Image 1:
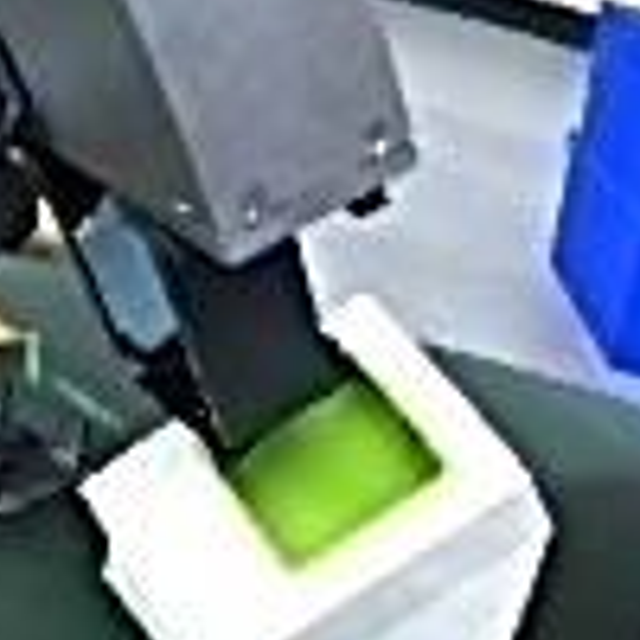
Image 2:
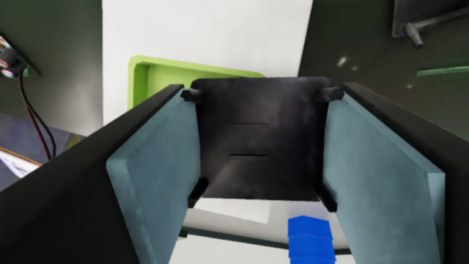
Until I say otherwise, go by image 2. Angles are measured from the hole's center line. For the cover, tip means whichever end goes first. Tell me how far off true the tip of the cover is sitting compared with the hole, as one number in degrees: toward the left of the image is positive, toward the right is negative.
3°
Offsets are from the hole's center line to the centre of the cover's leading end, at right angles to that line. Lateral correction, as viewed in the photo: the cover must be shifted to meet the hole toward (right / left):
Left
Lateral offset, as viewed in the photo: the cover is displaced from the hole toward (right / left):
Right
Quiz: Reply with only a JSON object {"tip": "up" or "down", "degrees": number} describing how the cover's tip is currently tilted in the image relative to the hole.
{"tip": "down", "degrees": 5}
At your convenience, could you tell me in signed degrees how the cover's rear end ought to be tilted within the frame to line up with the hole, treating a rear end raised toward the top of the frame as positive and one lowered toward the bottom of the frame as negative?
-5°
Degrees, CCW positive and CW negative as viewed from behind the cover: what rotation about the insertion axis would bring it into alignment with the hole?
-9°
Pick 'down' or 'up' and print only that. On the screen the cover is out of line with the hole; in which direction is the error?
down
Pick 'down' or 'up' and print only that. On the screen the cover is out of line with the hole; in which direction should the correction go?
up
